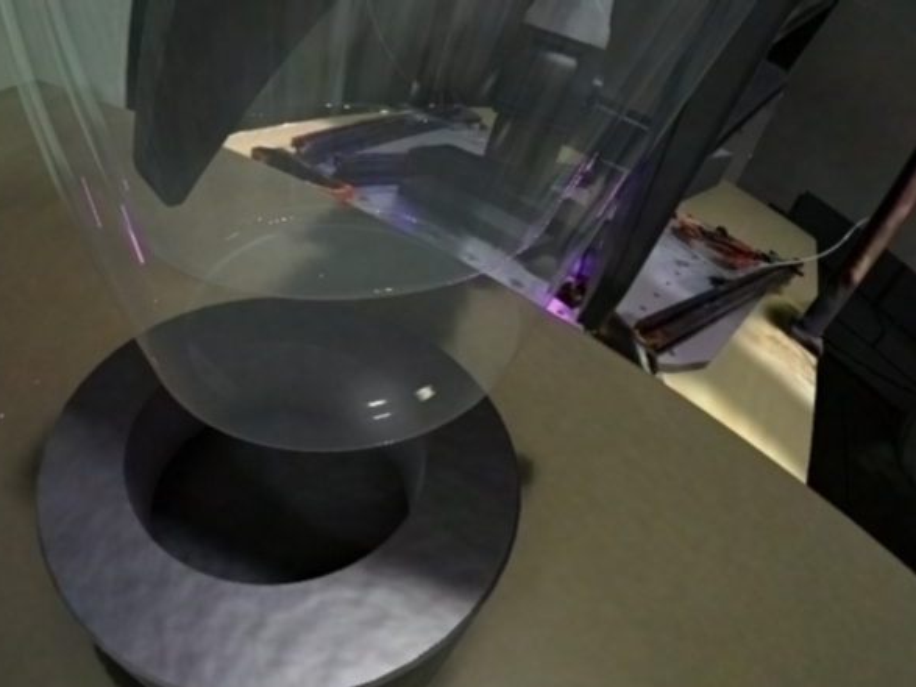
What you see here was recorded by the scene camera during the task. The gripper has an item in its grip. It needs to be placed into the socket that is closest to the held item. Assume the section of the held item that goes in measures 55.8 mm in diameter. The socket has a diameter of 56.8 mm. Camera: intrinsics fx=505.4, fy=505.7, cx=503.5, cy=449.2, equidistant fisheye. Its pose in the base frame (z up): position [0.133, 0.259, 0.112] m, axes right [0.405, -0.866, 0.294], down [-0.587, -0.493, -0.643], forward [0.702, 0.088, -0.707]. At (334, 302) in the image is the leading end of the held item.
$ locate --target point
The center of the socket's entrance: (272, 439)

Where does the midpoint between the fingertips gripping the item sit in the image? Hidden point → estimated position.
(345, 227)
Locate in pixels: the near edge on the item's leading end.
(343, 458)
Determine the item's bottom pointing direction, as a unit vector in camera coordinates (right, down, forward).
[-0.24, 0.57, 0.79]
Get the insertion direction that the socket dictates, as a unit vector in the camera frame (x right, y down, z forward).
[-0.29, 0.64, 0.71]
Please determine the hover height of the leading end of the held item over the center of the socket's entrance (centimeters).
3.25 cm
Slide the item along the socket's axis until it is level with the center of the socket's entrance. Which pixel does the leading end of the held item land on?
(322, 457)
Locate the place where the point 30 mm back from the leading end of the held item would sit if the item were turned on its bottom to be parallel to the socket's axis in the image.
(372, 75)
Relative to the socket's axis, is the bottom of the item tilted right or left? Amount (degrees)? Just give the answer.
right, 5°
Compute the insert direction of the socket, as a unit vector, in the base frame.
[0.00, 0.00, -1.00]
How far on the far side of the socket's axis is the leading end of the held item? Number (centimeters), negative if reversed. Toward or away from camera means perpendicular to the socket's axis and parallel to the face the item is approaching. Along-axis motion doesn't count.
-0.44
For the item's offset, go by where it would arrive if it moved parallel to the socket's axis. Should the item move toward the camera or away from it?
away
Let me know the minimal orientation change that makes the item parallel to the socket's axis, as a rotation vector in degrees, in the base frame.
[0, 7, 0]
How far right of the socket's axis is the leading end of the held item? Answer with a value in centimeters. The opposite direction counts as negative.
+0.91
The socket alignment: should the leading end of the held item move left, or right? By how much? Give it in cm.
left, 0.91 cm
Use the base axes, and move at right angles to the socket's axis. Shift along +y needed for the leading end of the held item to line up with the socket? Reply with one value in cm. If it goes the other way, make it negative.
+0.97
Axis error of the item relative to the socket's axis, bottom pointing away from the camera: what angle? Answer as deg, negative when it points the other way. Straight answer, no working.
+5
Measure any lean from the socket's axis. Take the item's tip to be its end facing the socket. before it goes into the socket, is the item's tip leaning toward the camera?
no
